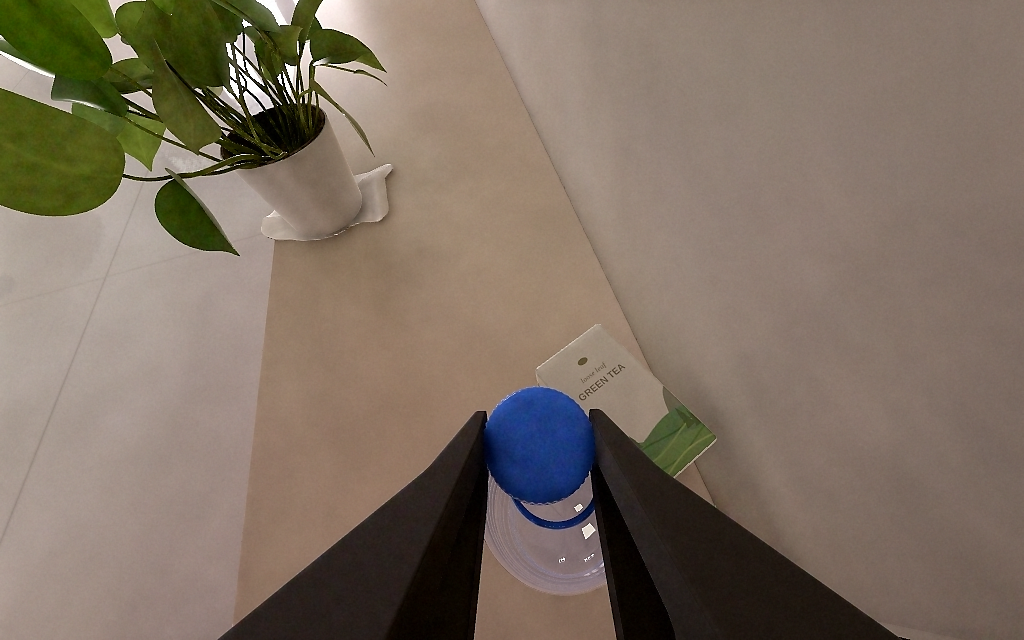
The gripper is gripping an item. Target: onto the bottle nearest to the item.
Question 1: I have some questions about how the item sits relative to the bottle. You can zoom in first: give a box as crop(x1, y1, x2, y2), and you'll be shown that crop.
crop(440, 340, 680, 580)
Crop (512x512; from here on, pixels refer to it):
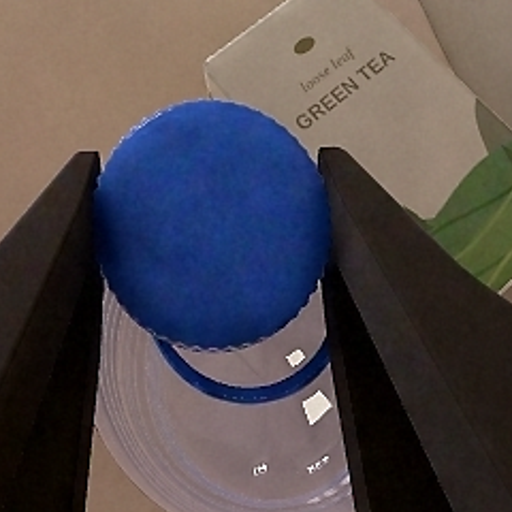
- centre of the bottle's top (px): (240, 274)
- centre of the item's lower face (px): (209, 227)
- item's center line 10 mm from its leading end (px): (210, 219)
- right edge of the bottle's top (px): (338, 271)
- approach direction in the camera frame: [0.13, 0.51, 0.85]
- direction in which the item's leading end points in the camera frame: [0.05, 0.40, 0.92]
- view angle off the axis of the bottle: 10 degrees

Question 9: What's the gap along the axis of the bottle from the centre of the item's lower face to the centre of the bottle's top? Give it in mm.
Hard to tell when looking along the axis: roughly 0 to 11 mm. A look from the side would help.
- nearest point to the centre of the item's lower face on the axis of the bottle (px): (238, 263)
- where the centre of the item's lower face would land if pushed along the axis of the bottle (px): (213, 239)

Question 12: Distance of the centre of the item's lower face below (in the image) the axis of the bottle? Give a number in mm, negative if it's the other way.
-4.6

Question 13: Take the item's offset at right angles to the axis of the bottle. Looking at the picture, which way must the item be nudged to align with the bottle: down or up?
Down

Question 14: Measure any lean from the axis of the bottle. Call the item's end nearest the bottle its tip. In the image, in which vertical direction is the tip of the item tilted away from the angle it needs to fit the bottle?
Up

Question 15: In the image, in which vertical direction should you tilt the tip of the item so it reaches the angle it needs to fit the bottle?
Down
